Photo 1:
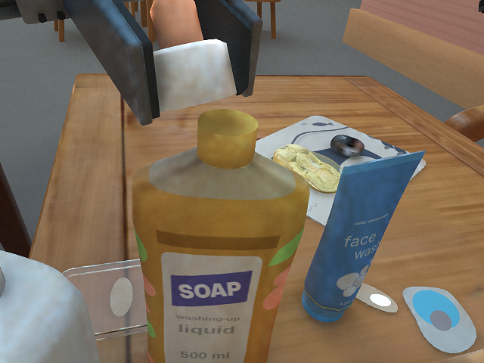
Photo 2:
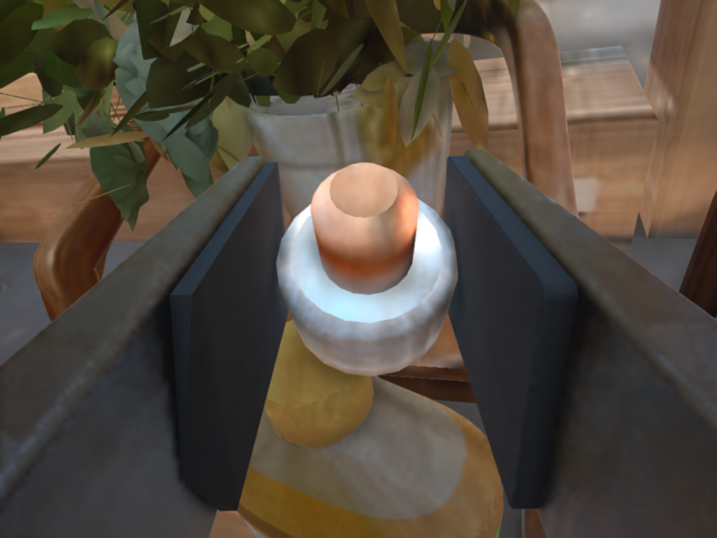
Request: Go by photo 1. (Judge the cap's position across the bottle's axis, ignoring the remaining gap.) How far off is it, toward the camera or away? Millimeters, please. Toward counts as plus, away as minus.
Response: +9 mm
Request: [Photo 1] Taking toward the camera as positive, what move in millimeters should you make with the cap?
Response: -9 mm
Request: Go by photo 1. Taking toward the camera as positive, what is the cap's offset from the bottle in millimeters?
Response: 9 mm
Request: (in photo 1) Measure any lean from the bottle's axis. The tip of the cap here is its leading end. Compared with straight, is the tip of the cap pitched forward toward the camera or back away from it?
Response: The tip is pitched forward toward the camera.
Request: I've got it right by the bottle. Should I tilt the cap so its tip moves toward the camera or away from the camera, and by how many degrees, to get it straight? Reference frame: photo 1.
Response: Tip away from the camera, 17°
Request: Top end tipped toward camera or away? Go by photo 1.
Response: away
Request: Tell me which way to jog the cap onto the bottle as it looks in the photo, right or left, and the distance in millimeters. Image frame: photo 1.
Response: Right, 13 millimeters
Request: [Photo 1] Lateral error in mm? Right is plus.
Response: -13 mm
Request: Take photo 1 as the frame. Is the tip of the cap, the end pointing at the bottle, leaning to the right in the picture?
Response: Yes
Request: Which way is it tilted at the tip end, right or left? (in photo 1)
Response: right
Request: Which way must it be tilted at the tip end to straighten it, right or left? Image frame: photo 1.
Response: left
